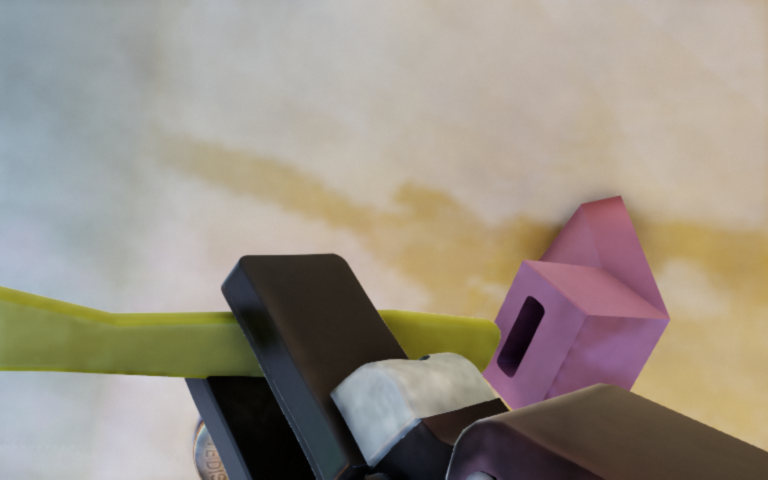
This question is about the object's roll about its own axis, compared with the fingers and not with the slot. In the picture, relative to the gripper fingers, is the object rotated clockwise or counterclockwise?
It's rotated counterclockwise.

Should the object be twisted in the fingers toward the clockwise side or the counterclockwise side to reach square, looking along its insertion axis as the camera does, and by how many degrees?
the clockwise side, 19 degrees

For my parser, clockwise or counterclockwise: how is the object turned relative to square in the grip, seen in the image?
counterclockwise

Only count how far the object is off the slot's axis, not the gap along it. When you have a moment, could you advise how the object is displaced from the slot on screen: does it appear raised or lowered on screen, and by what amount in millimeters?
Lowered, 3.1 mm

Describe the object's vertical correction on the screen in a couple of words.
Move it up

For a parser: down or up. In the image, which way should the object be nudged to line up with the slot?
up

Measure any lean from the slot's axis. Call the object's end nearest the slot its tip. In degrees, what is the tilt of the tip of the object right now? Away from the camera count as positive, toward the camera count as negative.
+5°

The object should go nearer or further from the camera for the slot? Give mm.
Further, 2.6 mm.

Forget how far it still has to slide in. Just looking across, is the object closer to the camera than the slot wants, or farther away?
closer
